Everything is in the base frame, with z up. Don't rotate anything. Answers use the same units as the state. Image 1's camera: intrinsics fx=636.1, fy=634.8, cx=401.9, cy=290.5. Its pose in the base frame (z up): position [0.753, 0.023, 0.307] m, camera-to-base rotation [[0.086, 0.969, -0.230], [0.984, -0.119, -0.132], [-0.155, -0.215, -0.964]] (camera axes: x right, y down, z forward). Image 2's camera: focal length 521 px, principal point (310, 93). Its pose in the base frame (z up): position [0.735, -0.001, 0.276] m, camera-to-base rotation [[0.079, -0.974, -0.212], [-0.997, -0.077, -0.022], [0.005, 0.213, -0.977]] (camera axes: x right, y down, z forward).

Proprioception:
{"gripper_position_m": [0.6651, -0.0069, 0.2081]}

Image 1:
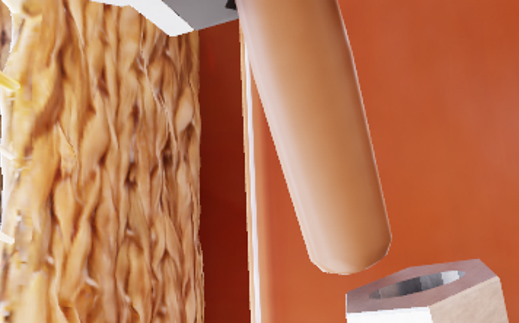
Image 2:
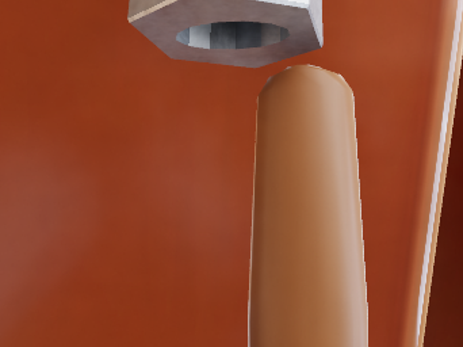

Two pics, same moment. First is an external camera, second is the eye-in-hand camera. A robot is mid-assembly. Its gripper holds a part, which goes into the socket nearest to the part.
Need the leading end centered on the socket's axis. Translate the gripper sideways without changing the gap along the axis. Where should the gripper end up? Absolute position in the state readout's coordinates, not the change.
[0.6674, 0.0051, 0.2143]
